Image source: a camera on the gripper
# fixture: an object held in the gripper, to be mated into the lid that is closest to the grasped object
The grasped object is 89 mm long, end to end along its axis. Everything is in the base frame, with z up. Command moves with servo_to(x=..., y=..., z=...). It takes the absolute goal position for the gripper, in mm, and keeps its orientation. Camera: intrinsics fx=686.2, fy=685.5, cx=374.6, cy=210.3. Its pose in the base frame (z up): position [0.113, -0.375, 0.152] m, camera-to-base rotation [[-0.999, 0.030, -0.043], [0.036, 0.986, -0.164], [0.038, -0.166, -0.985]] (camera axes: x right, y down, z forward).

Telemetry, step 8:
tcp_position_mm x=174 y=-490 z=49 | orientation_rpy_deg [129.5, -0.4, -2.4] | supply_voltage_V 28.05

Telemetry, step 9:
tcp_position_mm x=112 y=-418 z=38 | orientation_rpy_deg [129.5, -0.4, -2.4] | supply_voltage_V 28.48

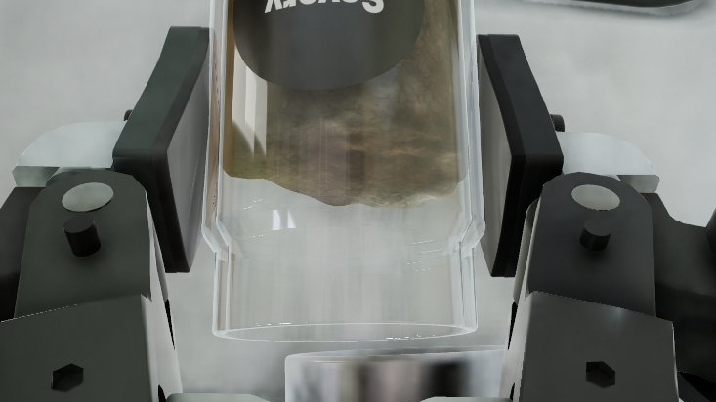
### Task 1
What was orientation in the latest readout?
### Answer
[129.5, -0.4, -2.4]

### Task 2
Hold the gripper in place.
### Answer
servo_to(x=112, y=-418, z=38)
